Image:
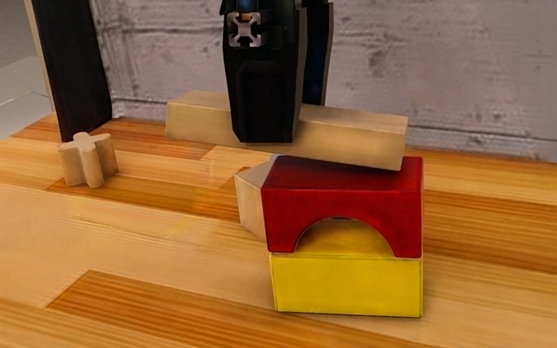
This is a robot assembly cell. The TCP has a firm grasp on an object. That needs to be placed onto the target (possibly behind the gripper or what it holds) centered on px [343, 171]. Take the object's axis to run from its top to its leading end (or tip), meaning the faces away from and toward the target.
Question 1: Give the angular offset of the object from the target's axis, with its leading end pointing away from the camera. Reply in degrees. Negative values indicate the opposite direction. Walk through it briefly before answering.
If it were straight, the object would be seen about 66° from end-on
It's seen about 75° from end-on
Its top leans 75 - 66 = 9° farther from the camera, so its leading end points closer to the camera
Final answer: -9

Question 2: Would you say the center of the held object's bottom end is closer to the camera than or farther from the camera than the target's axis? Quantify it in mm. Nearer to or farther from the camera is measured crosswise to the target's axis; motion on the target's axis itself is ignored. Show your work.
Leading end at [286, 145], target at [343, 171]
Gap along the axis ≈ 11.5 mm
Pushed straight on, it lands at [289, 171]
Its miss has a component of 4.1 px farther from the camera
Scale that way ≈ 1.14 px/mm
Offset = 4.1 / 1.14 = 3.6 mm
Final answer: Farther, 3.6 mm

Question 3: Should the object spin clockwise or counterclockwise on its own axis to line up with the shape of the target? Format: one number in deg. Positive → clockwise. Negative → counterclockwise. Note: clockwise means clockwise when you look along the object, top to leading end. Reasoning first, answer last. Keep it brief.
Across its leading end, its midline runs from [177, 130] to [402, 161]
Matched to the target, that would run from [178, 129] to [402, 161]
So it's rolled about 0°
Final answer: 0

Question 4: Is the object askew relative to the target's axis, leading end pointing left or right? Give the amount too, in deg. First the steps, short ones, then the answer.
Leading end at [286, 145]
10 mm back along its center line: [288, 120]
If it were straight, that would be at [284, 121]
The difference has a component of 4.5 px right
At about 2.6 px/mm, that's 4.5 / 2.6 = 1.7 mm
Its top leans asin(1.7 / 10) = 10° that way, so its leading end points left
Final answer: Left, 10°

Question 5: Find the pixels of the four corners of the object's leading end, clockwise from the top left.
[164, 138], [190, 122], [404, 151], [400, 171]

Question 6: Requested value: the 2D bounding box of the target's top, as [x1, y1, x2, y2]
[259, 153, 424, 191]

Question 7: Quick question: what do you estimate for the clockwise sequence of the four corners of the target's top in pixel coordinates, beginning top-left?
[276, 153], [424, 155], [421, 191], [259, 187]

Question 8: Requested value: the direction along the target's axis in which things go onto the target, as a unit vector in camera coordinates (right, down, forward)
[0.09, 0.89, 0.45]
